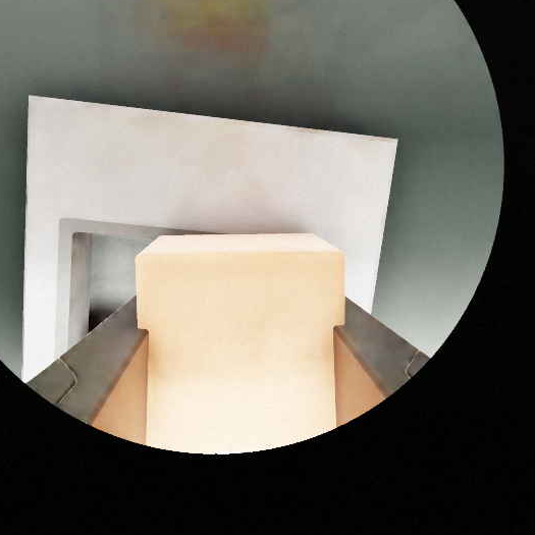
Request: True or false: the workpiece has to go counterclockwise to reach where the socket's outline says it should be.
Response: False.
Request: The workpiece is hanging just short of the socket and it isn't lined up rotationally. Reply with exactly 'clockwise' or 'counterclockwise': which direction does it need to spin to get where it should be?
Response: clockwise
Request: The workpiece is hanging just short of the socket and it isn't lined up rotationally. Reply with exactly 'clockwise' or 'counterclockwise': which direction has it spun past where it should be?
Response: counterclockwise
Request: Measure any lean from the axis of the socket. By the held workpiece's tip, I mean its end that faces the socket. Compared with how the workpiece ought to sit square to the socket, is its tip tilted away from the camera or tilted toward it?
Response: Away from the camera
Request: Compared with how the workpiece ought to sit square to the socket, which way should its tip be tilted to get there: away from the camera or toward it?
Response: Toward it
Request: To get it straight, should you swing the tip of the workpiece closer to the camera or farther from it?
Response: closer
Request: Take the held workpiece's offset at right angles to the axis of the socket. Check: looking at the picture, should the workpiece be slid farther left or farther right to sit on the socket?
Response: Farther left
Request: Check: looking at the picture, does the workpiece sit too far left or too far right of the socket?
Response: Too far right
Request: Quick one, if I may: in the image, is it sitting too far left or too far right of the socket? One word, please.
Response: right
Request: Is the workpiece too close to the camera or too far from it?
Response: Too close
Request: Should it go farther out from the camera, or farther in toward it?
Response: Farther out from the camera, 5.5 mm.
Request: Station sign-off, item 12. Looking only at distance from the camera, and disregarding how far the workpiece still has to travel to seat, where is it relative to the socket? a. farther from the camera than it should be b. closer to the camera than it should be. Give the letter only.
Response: b
